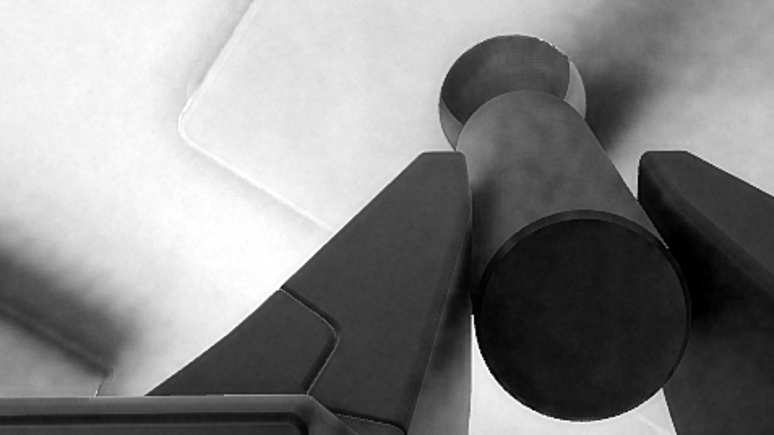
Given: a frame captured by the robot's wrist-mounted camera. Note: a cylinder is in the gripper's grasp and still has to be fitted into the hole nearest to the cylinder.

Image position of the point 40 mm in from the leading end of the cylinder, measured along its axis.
(568, 276)

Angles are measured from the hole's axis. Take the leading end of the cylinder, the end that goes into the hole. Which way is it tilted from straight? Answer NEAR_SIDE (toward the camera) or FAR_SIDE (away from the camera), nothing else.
FAR_SIDE

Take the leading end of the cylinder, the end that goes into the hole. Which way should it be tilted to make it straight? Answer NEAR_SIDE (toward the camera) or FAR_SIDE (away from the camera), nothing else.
NEAR_SIDE

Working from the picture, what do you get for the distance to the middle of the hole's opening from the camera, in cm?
13.9 cm

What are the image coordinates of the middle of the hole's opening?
(512, 106)

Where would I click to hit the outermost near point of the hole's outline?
(493, 38)

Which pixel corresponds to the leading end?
(525, 158)

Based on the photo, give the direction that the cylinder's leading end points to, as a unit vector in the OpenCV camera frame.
[0.00, -0.08, 1.00]

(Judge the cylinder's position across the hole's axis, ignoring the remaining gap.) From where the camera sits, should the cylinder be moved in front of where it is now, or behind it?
in front

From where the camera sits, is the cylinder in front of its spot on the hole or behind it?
behind

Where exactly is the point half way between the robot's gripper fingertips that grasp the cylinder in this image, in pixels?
(533, 207)

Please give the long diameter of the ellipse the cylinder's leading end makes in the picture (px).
141 px

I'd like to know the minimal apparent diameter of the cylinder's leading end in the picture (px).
137 px

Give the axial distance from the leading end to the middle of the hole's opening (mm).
2.0 mm

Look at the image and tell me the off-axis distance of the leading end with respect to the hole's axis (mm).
5.8 mm
